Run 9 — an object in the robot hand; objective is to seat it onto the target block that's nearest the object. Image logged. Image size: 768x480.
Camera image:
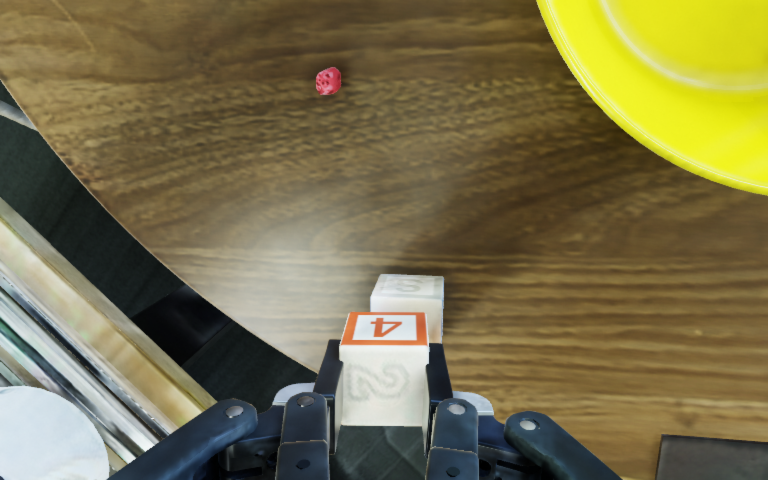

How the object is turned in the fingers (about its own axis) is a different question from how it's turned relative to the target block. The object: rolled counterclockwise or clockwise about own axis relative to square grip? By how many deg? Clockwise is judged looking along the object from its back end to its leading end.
counterclockwise, 2°

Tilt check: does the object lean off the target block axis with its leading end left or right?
left

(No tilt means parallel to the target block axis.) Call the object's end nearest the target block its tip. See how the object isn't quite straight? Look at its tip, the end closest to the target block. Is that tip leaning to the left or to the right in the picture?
Left

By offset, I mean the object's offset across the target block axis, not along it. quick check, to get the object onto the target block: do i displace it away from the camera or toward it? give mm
toward the camera, 5.4 mm

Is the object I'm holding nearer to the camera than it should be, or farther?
It's farther than it should be.

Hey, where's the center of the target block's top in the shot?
(405, 332)

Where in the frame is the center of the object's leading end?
(387, 347)

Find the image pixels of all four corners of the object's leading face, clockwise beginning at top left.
(348, 309), (426, 311), (424, 384), (349, 382)

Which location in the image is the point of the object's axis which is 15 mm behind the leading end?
(385, 365)

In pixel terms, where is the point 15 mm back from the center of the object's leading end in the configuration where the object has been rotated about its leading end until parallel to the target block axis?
(382, 365)

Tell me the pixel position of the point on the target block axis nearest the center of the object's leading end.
(404, 338)

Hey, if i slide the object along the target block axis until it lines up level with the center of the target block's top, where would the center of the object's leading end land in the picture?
(389, 340)
